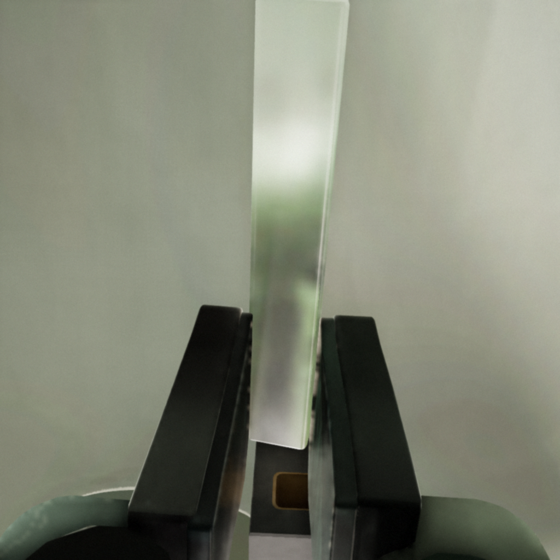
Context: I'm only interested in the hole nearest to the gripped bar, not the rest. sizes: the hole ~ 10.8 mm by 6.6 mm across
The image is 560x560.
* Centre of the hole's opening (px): (308, 491)
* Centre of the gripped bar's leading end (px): (278, 434)
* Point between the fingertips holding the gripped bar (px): (281, 364)
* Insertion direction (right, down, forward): [-0.03, 0.84, 0.55]
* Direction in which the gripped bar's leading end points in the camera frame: [-0.04, 0.87, 0.49]
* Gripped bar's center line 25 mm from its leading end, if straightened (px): (285, 301)
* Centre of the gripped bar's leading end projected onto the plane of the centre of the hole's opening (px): (276, 488)
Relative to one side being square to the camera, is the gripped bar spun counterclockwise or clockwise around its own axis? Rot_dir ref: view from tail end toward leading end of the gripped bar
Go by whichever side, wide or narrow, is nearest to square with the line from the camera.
Clockwise
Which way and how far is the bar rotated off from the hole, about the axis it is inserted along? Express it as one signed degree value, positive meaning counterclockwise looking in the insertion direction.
-10.9°
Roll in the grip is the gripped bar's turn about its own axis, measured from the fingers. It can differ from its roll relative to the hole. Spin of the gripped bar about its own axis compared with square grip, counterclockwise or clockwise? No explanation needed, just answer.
Clockwise
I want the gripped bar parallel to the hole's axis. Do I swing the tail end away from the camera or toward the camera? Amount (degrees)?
Toward, 3.9 deg
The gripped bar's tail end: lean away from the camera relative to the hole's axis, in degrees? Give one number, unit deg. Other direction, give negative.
3.9
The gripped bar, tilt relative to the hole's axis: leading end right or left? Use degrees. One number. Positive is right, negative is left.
-0.2
